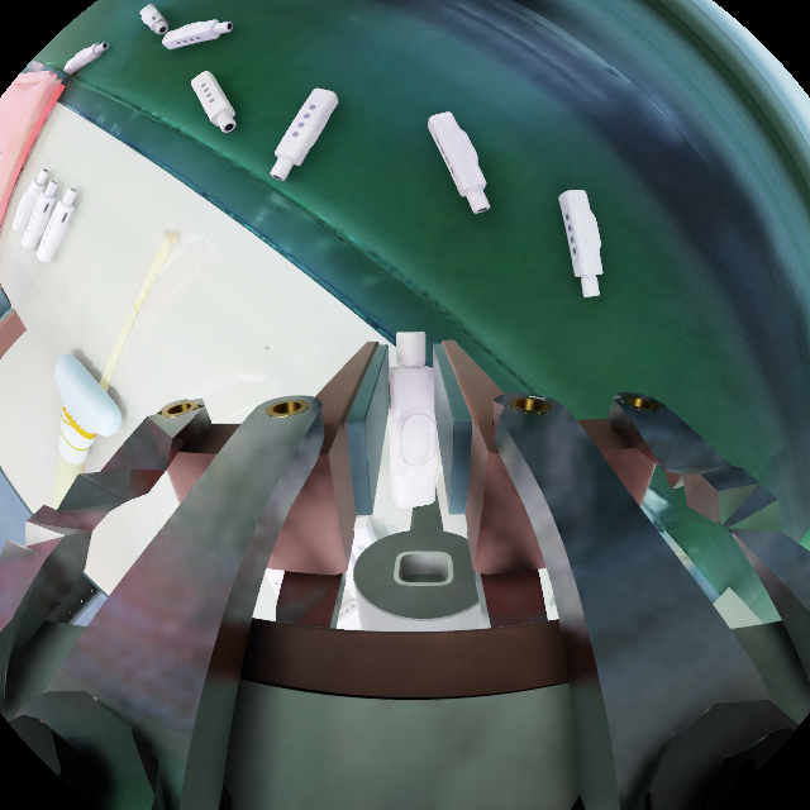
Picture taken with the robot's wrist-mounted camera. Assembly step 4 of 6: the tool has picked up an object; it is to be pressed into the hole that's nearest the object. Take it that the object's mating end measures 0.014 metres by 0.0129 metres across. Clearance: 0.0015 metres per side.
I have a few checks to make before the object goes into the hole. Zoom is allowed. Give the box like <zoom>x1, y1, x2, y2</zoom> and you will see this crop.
<zoom>250, 310, 520, 580</zoom>
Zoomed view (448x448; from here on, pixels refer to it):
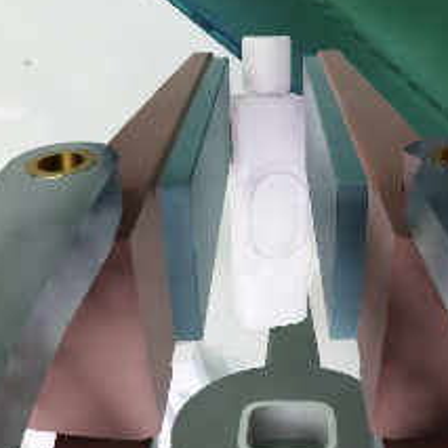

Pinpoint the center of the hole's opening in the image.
[287, 428]

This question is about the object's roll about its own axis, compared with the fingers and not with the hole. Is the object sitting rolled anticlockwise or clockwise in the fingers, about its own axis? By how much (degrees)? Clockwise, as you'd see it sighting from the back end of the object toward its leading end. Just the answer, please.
Anticlockwise, 15 deg

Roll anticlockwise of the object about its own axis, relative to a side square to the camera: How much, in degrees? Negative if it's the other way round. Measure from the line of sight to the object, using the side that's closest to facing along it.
15

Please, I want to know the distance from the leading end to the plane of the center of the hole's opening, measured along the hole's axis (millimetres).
21 mm

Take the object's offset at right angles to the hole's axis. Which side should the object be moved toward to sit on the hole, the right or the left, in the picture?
right

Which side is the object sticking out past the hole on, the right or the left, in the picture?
left

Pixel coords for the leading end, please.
[269, 313]

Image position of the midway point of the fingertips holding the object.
[266, 107]

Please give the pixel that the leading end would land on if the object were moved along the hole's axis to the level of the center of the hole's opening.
[270, 392]

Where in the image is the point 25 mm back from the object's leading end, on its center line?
[268, 201]

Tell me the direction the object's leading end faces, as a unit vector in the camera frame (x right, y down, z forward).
[0.02, 0.97, 0.25]

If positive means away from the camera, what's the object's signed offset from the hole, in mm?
+13 mm

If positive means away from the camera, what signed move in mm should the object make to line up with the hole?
-13 mm

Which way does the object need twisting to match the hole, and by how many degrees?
Clockwise, 17°

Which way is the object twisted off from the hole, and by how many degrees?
Counterclockwise, 17°
